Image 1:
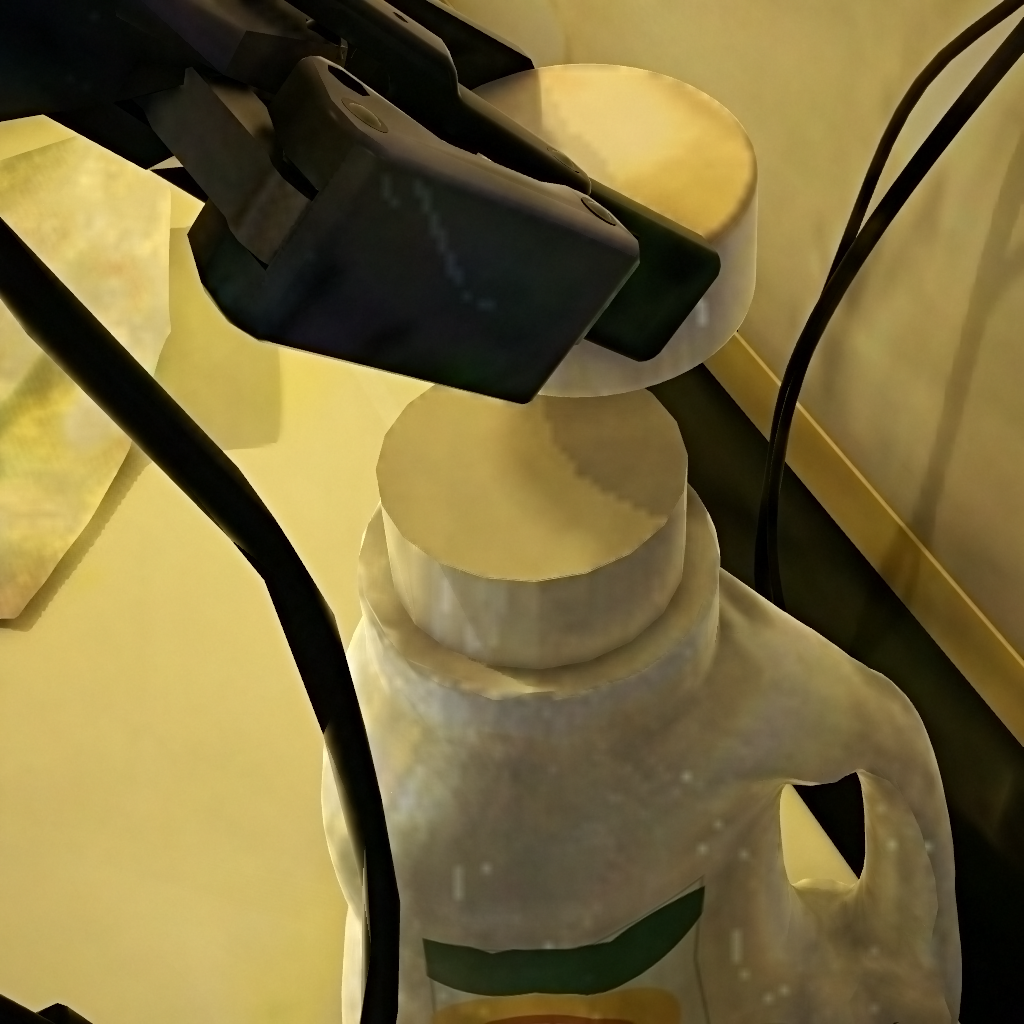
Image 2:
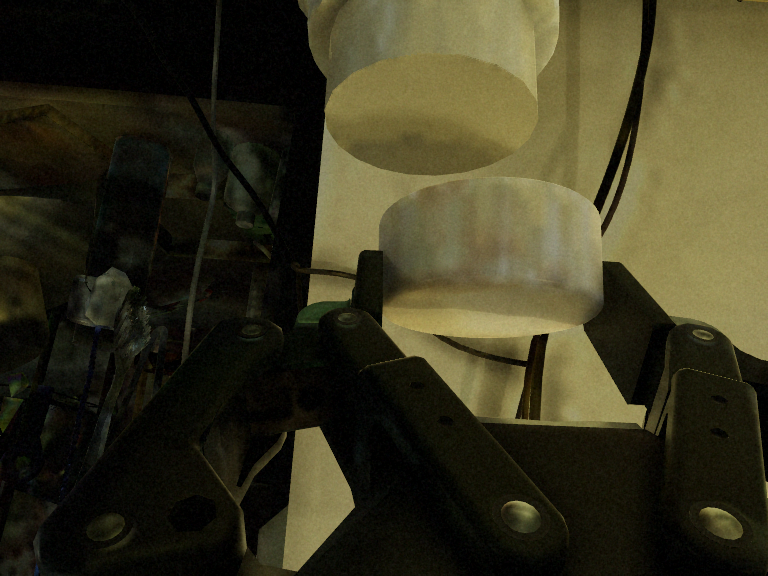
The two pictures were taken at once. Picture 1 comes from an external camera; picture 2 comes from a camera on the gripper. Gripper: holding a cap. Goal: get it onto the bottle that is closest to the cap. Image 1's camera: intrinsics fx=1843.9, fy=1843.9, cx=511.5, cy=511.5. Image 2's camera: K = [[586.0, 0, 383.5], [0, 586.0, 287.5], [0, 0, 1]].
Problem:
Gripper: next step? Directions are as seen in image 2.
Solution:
Move the cap 15.3 mm to the left and 23.6 mm toward the viewer. Then guide it straight on.
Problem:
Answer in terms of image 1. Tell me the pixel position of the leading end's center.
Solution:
(581, 282)
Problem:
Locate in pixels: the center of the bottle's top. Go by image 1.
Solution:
(530, 461)
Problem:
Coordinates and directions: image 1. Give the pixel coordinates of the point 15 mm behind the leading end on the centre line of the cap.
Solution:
(579, 216)
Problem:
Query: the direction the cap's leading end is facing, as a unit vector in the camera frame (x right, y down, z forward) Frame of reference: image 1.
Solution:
[0.05, 0.67, 0.74]
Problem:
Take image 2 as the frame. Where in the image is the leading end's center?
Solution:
(486, 225)
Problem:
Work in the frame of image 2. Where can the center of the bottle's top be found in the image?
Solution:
(430, 125)
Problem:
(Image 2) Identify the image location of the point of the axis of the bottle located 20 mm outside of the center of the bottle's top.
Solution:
(428, 193)
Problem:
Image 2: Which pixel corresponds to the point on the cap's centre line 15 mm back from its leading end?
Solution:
(486, 275)
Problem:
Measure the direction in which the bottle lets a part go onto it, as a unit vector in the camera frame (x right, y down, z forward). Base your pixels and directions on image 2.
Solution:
[0.04, -0.95, 0.30]
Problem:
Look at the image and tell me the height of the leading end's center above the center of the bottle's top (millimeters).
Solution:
18.7
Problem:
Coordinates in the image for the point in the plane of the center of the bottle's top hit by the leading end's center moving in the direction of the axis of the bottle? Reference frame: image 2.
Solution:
(485, 167)
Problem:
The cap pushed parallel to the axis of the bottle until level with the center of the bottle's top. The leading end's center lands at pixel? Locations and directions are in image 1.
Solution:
(583, 358)
